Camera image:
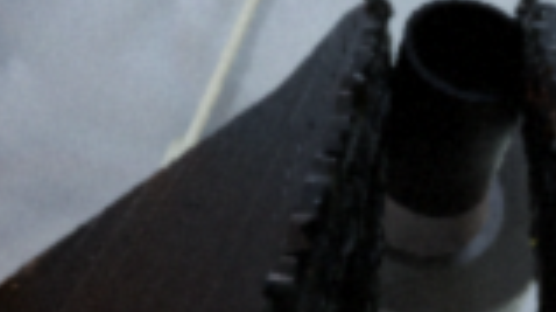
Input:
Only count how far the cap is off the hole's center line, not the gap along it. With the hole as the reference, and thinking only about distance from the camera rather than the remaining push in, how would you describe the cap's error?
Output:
Further from the camera than the target
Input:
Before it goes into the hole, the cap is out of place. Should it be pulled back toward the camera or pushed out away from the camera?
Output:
Pulled back
